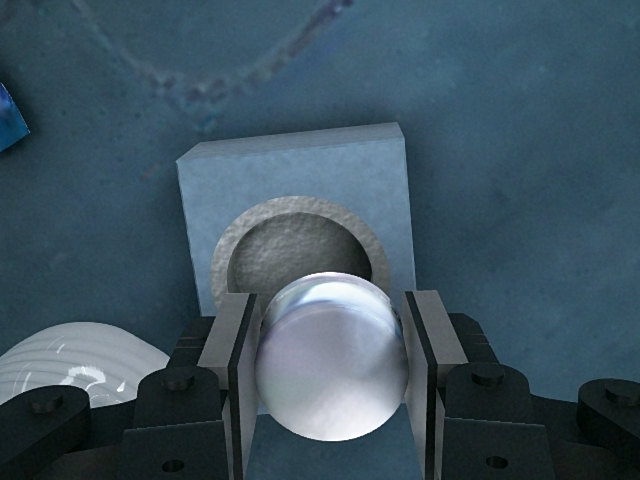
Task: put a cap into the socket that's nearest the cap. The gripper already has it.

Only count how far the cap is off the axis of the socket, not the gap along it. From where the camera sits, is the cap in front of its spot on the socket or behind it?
behind

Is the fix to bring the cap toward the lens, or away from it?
Toward the lens, 3.0 mm.

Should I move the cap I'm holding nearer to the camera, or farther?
I should move it nearer.

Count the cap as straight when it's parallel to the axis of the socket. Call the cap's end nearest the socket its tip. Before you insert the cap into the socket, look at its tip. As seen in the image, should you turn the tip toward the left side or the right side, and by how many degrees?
The right side, 2 degrees

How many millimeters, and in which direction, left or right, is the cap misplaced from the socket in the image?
8.8 mm, right

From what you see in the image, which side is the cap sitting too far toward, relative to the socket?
The right

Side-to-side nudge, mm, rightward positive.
-8.8 mm

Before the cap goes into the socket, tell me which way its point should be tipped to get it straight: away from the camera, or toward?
Away

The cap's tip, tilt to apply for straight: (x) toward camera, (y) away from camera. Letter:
y

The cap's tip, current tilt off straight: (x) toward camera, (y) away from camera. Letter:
x
